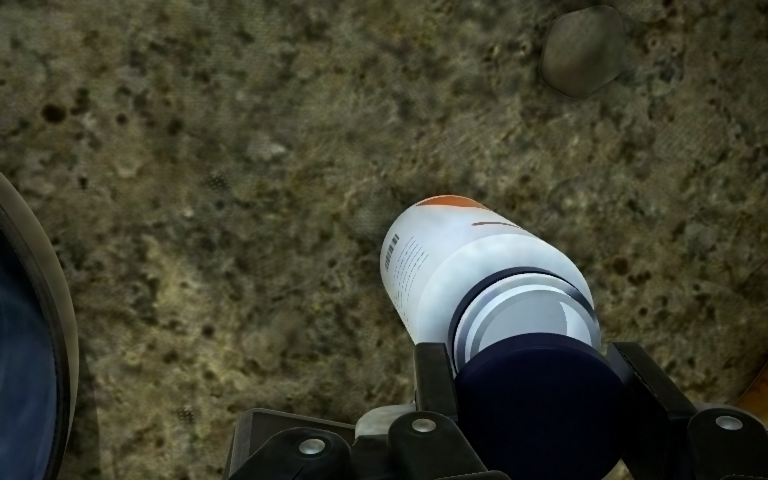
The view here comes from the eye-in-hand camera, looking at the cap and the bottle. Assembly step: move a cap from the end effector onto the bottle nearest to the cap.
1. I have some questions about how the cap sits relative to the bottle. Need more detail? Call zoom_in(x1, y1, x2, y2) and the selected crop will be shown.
zoom_in(310, 100, 690, 480)
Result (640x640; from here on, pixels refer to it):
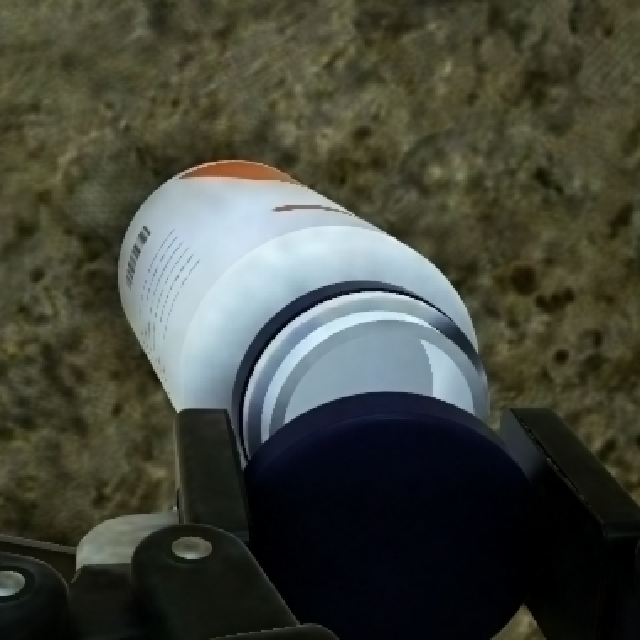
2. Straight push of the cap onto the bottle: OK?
Not yet. Swing the cap's rear end 8° right and 8° up in the image, pivoting on its leading end. Move the cap 8 mm right and 4 mm up in the image. Then guide it straight on.
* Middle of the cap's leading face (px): (377,525)
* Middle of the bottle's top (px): (379,428)
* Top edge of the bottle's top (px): (384,318)
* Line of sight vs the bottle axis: 29°
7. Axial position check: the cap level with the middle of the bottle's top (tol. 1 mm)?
No
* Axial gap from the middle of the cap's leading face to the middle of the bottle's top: 23 mm
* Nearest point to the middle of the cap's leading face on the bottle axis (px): (440,492)
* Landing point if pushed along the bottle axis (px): (323,457)
